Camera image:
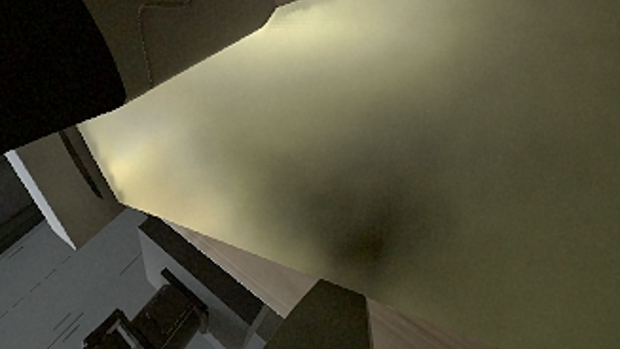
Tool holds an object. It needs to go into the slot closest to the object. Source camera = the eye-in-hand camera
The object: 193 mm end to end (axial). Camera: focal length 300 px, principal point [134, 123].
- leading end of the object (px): [89, 147]
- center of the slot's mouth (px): [67, 144]
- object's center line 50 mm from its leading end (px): [138, 153]
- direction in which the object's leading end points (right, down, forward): [-0.56, 0.02, 0.83]
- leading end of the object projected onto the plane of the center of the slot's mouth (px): [84, 147]
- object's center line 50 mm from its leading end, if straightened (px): [137, 154]
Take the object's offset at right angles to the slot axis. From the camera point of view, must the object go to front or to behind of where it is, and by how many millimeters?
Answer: To front, 10.7 mm
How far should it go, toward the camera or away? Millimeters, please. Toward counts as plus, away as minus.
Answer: +10.7 mm
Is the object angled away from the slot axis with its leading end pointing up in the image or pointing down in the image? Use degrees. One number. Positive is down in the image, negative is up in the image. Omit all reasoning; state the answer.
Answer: 0
